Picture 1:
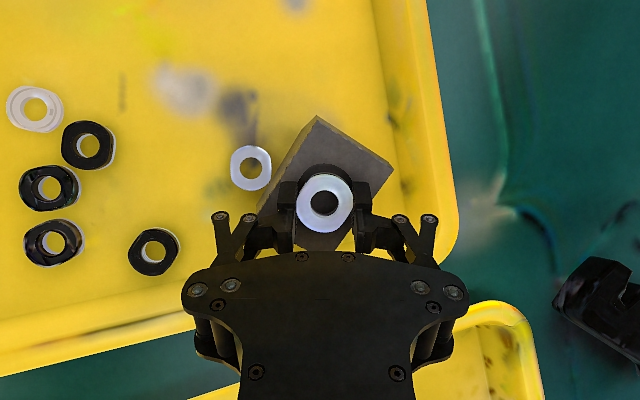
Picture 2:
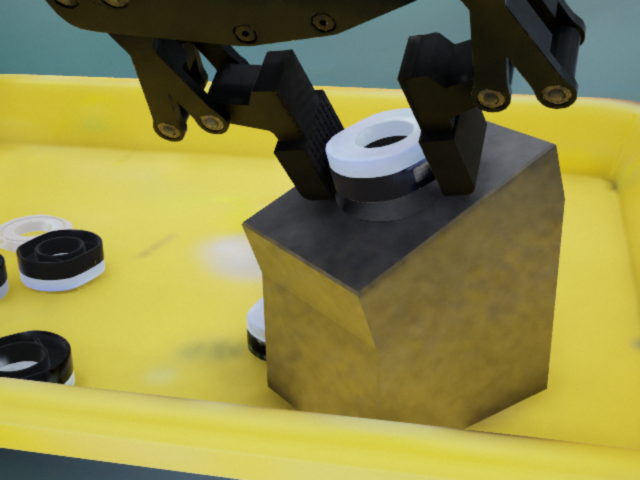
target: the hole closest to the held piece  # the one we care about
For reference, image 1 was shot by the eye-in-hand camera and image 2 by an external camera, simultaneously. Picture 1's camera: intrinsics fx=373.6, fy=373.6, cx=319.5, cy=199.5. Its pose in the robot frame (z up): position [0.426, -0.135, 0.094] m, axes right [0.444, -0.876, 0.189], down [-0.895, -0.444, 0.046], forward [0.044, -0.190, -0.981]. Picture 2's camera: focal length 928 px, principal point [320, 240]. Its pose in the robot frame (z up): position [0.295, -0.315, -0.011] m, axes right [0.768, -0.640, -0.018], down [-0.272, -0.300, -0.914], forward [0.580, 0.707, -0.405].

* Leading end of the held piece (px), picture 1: [324, 199]
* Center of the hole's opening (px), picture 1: [323, 193]
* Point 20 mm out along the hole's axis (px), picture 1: [325, 208]
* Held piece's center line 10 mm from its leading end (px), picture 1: [324, 204]
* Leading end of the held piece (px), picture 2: [393, 172]
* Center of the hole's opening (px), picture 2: [398, 179]
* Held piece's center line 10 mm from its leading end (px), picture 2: [383, 133]
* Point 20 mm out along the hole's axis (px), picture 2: [377, 106]
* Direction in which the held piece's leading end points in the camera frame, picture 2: [0.26, 0.85, 0.47]
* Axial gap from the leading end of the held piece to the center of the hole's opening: 3.5 mm
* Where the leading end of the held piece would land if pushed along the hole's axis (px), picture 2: [397, 185]
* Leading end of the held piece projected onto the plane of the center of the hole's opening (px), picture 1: [324, 197]
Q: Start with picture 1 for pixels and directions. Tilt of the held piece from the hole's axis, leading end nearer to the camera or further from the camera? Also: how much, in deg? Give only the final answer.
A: Further, 8°
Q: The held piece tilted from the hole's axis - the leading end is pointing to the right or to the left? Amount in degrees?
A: Right, 1°
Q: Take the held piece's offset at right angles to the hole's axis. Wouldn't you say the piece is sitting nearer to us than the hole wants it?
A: No
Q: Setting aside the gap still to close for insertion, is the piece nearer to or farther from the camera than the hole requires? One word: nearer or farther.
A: farther
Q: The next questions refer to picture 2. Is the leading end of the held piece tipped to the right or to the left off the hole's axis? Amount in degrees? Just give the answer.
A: Left, 2°
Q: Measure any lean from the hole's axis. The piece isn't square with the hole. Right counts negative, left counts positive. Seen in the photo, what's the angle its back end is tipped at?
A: -2°
